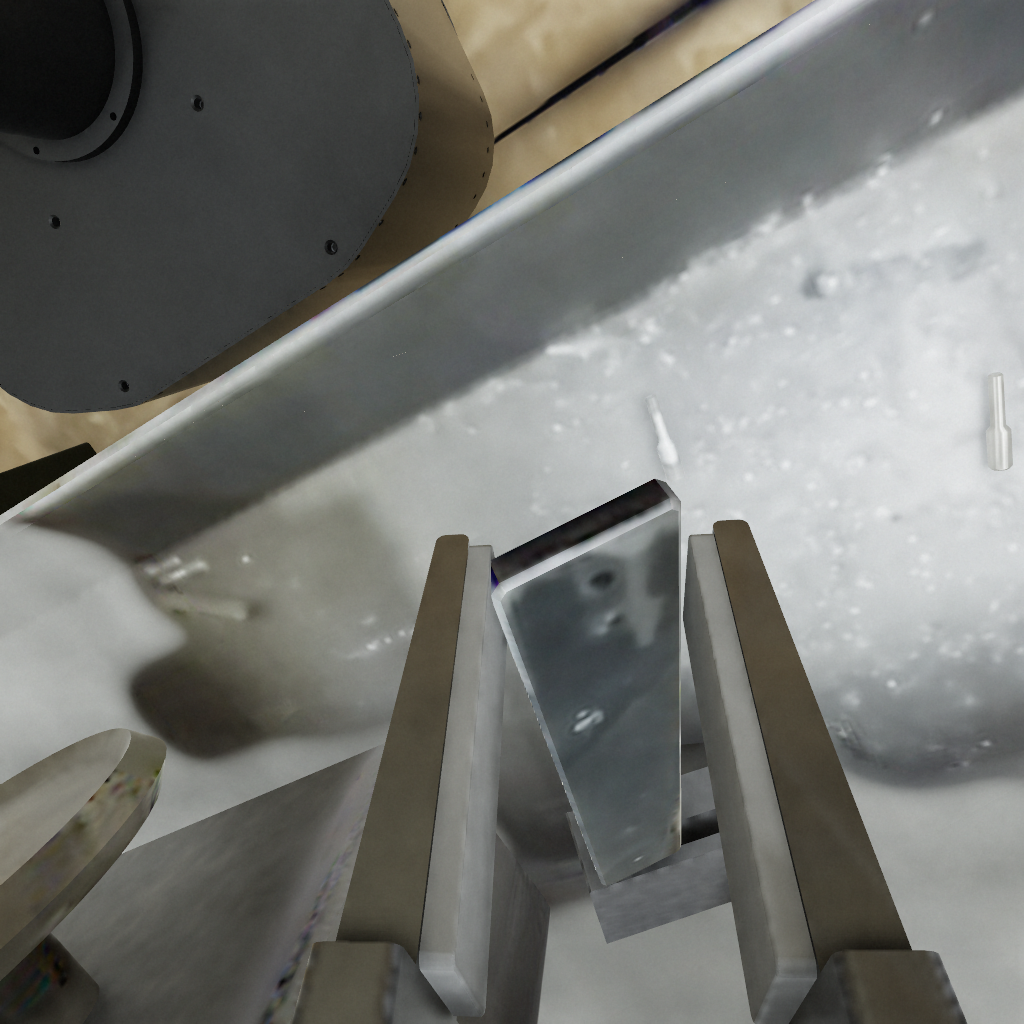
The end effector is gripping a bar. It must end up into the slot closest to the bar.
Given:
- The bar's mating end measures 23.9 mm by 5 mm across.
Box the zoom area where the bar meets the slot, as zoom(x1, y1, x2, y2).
zoom(550, 690, 880, 1020)
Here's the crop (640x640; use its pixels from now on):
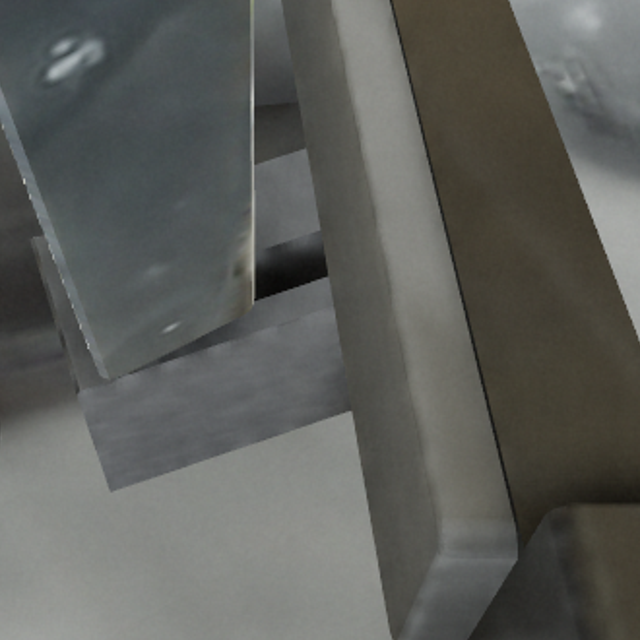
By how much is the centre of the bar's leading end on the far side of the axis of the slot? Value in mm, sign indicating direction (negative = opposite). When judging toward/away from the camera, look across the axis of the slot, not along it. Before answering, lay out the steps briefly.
Leading end at (175, 329), slot at (278, 268)
Gap along the axis ≈ 2.0 mm
Pushed straight in, it lands at (176, 335)
Its miss has a component of 65.2 px to the near side
Scale that way ≈ 7.66 px/mm
Offset = 65.2 / 7.66 = 8.5 mm
=> -8.5
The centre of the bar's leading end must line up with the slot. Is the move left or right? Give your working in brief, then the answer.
Leading end at (175, 329), slot at (278, 268)
Gap along the axis ≈ 2.0 mm
Pushed straight in, it lands at (176, 335)
Its miss has a component of 109.0 px left
Scale that way ≈ 7.45 px/mm
Offset = 109.0 / 7.45 = 14.6 mm
=> right
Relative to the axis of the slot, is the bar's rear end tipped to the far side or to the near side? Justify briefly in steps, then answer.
If it were straight, the bar would be seen about 19° from end-on
It's seen about 17° from end-on
Its rear end leans 19 - 17 = 2° to the near side, so its leading end points to the far side
=> near side
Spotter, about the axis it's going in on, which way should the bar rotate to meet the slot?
Clockwise
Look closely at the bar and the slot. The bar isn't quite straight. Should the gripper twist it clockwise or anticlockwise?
clockwise
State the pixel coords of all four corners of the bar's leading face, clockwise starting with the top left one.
(92, 348), (238, 274), (258, 310), (109, 386)
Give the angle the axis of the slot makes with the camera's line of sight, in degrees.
21°
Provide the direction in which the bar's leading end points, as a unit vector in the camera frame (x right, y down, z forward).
[0.19, 0.67, 0.71]
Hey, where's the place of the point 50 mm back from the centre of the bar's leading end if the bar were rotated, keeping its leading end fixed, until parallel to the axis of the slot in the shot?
(145, 163)
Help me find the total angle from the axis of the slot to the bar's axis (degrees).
3°
